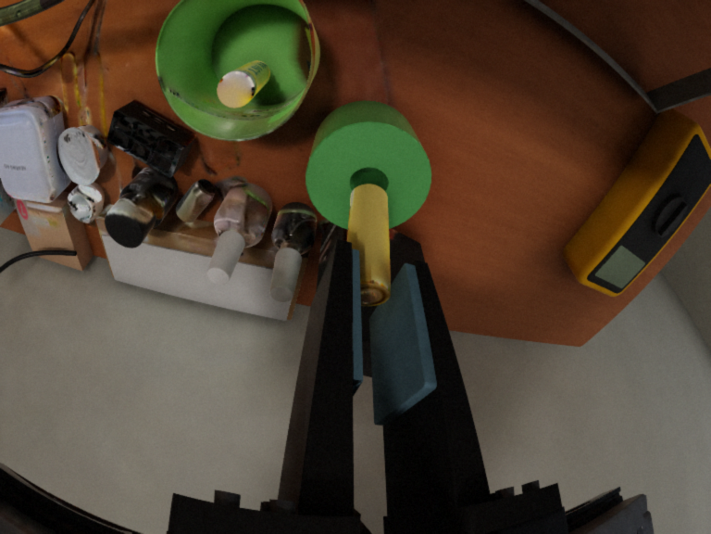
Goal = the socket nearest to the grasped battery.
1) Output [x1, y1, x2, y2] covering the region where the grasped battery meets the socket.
[260, 70, 470, 280]
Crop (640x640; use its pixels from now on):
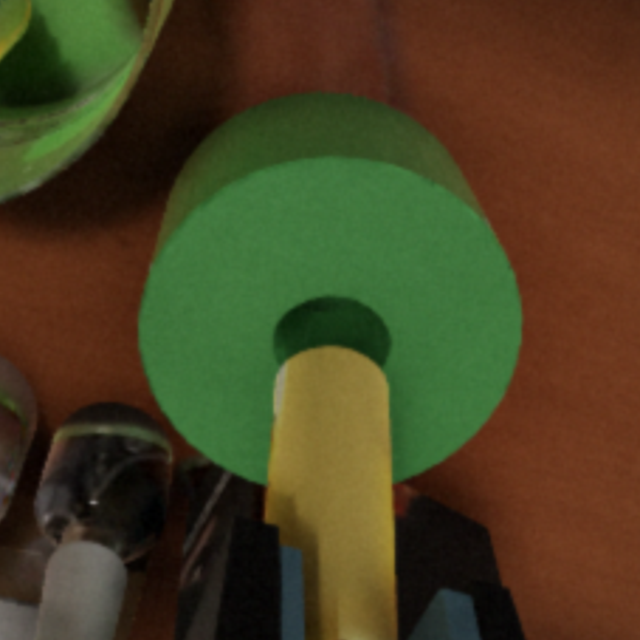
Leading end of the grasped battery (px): (331, 383)
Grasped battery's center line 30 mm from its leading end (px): (327, 569)
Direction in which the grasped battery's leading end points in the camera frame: [0.05, -0.81, 0.59]
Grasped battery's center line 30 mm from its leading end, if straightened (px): (346, 535)
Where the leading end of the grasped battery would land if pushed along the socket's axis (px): (325, 320)
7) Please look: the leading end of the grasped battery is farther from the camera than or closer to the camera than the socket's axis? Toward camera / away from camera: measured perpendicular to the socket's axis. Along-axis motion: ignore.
Closer
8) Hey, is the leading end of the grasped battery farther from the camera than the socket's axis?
No
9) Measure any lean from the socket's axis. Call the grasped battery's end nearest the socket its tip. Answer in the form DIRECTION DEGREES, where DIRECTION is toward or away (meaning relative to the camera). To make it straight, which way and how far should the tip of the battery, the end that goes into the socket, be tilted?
away 9
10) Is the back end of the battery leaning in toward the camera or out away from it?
away
